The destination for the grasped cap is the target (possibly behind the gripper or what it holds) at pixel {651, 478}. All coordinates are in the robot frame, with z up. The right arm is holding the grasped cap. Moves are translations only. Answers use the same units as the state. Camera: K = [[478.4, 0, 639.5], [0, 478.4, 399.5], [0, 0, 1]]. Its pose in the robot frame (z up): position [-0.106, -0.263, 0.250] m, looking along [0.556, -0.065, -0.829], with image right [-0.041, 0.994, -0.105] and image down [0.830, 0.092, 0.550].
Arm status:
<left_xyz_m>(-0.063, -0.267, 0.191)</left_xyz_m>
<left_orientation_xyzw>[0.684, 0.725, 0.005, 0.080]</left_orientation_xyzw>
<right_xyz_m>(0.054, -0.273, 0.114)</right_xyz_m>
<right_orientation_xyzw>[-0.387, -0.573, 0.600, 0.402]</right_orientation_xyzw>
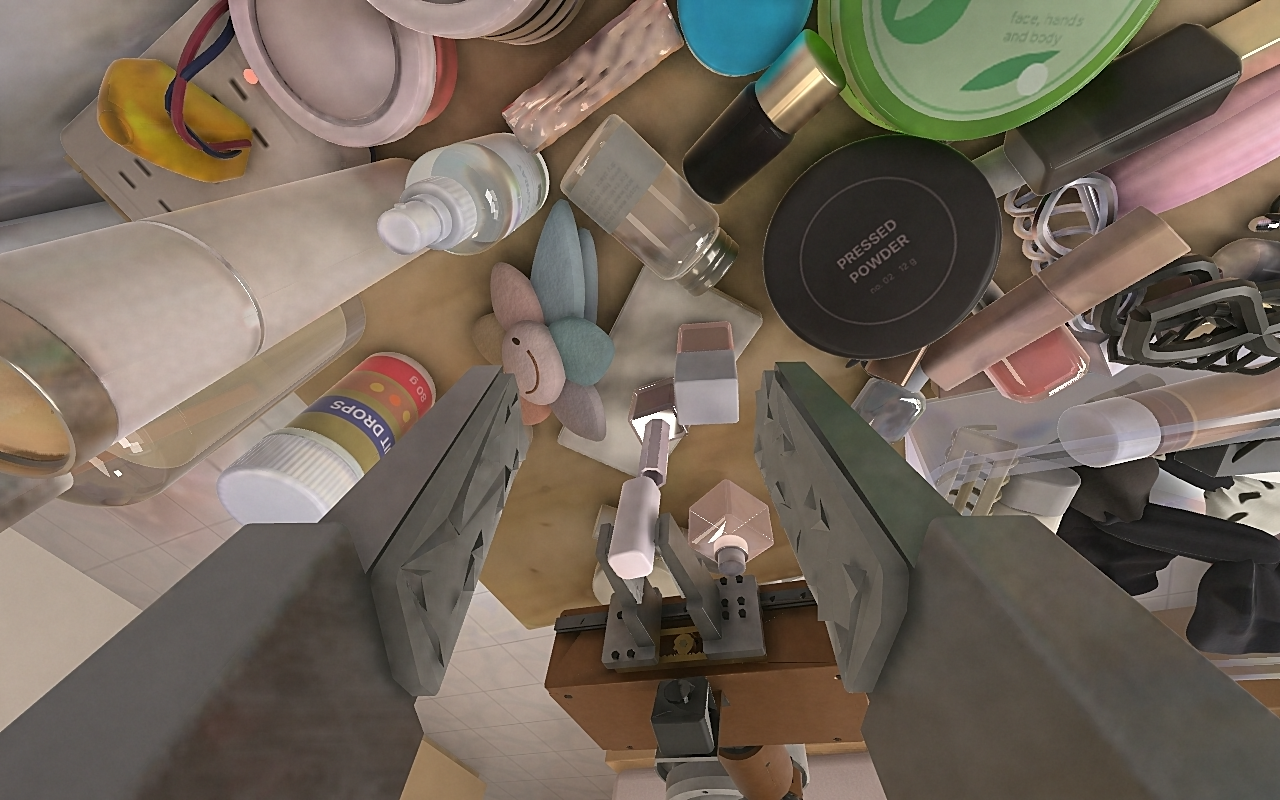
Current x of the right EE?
0.054 m

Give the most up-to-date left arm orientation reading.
[0.684, 0.725, 0.005, 0.080]

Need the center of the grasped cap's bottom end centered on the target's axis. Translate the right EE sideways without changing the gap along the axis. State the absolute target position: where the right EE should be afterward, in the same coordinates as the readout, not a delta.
(0.051, -0.269, 0.114)
